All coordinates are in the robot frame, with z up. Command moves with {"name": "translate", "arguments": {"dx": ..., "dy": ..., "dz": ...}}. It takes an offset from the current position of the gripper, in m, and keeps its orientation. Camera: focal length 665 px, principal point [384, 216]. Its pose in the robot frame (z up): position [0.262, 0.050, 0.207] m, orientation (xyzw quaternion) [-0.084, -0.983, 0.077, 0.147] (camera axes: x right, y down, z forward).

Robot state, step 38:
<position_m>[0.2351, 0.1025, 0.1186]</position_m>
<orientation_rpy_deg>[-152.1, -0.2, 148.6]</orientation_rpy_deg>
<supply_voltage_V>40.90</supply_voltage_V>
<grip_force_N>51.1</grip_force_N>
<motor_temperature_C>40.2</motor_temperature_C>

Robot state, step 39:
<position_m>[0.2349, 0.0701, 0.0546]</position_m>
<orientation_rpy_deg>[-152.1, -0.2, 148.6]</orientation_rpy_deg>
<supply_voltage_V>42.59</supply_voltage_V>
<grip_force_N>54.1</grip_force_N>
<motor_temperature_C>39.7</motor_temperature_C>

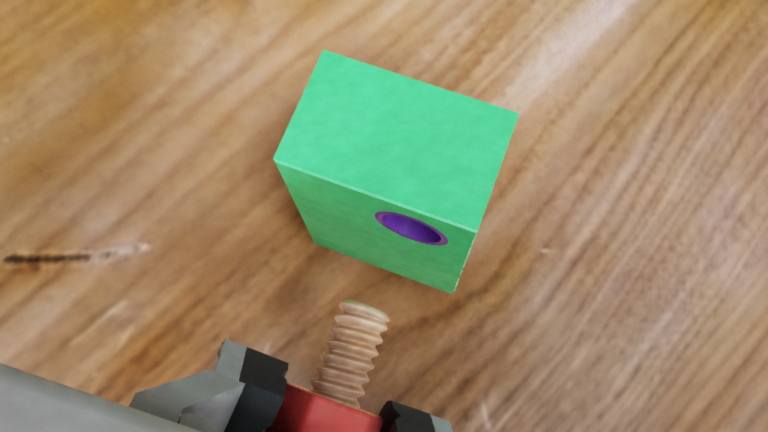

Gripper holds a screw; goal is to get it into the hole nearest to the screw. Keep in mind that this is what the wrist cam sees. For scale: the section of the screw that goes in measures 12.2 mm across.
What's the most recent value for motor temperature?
39.7 C
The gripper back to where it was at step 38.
{"name": "translate", "arguments": {"dx": 0.0002, "dy": 0.0324, "dz": 0.0640}}
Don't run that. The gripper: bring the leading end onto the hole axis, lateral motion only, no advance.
{"name": "translate", "arguments": {"dx": -0.0019, "dy": 0.0013, "dz": 0.0033}}
